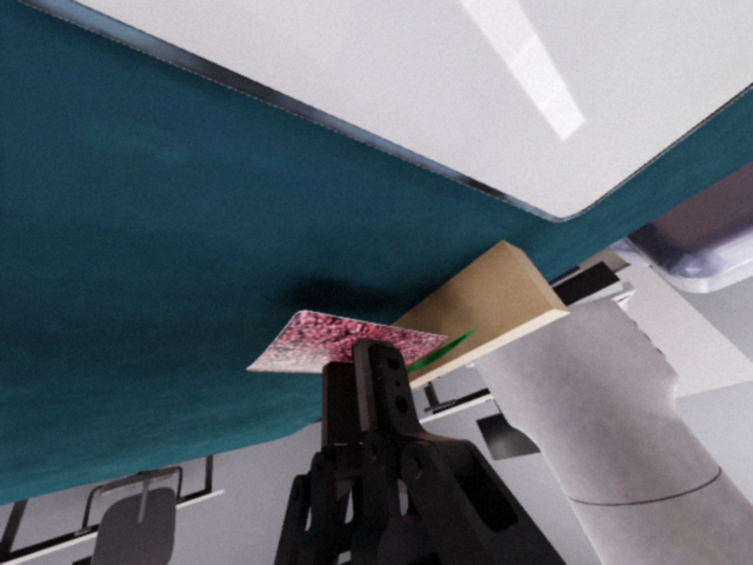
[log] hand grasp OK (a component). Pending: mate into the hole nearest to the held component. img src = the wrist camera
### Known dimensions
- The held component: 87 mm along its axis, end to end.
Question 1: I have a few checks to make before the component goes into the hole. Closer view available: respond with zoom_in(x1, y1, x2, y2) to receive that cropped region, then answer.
zoom_in(230, 180, 560, 510)
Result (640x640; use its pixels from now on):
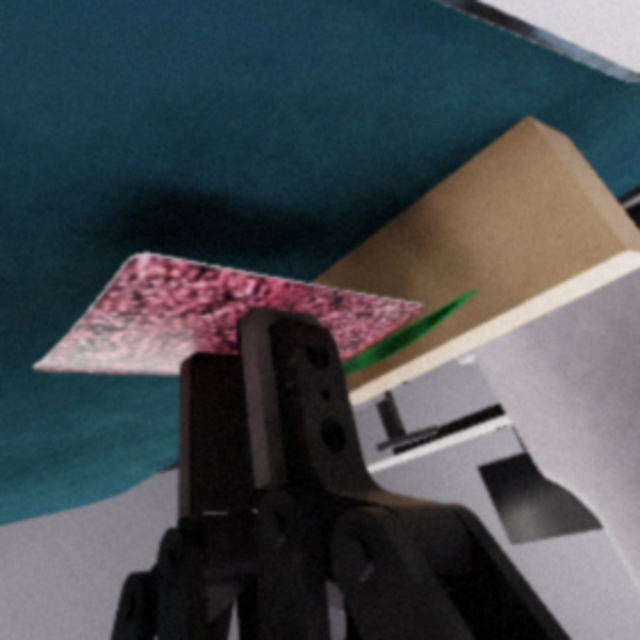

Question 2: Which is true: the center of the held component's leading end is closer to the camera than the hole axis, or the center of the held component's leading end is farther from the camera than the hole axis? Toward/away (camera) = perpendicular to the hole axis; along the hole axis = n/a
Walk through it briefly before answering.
Leading end at (358, 348), hole at (386, 348)
Gap along the axis ≈ 7.7 mm
Pushed straight in, it lands at (373, 347)
Its miss has a component of 12.1 px farther from the camera
Scale that way ≈ 2.44 px/mm
Offset = 12.1 / 2.44 = 5.0 mm
Final answer: Farther

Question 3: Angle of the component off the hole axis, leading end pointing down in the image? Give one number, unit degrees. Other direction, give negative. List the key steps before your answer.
Leading end at (358, 348)
50 mm back along its center line: (225, 337)
If it were straight, that would be at (224, 360)
The difference has a component of 23.4 px up in the image
At about 4.16 px/mm, that's 23.4 / 4.16 = 5.6 mm
Its rear end leans asin(5.6 / 50) = 6° that way, so its leading end points down in the image
Final answer: 6
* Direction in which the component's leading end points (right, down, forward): [0.76, 0.24, 0.60]
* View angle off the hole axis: 39°
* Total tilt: 6°
